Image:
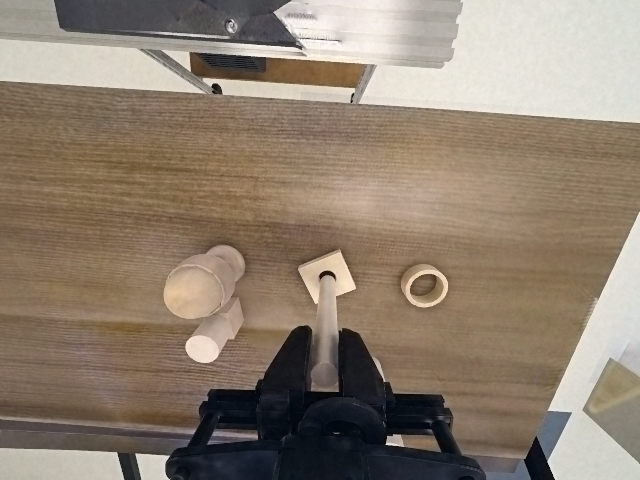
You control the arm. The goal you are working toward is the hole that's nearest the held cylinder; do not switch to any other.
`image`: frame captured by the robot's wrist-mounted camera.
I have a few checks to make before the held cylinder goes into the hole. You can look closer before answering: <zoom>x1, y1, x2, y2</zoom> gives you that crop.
<zoom>280, 230, 380, 330</zoom>
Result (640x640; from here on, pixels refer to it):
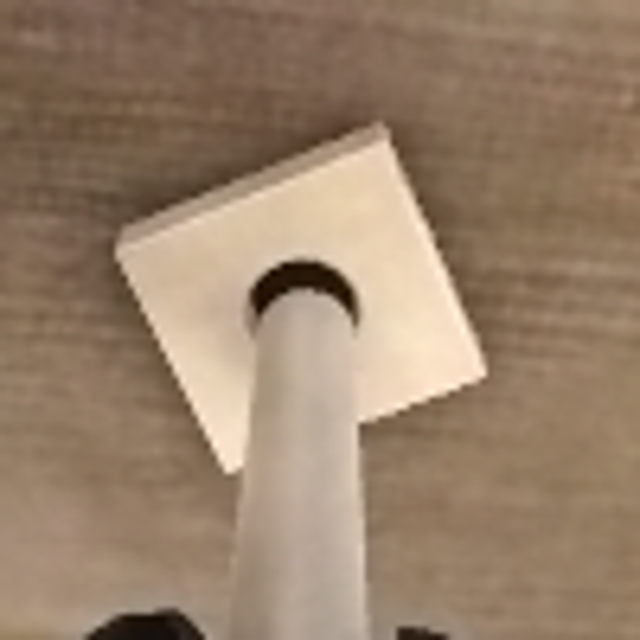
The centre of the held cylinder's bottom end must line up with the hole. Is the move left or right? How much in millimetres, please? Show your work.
Leading end at [305, 334], hole at [302, 311]
Gap along the axis ≈ 0.8 mm
Pushed straight in, it lands at [305, 332]
Its miss has a component of 3.0 px right
Scale that way ≈ 6.42 px/mm
Offset = 3.0 / 6.42 = 0.5 mm
So: 0.5 mm left
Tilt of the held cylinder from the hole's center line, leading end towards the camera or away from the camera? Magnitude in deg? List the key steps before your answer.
If it were straight, the held cylinder would be seen about 27° from end-on
It's seen about 22° from end-on
Its rear end leans 27 - 22 = 5° towards the camera, so its leading end points away from the camera
So: 5° away
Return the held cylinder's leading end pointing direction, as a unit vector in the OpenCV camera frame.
[0.03, -0.21, 0.98]
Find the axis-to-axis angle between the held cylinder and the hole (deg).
5
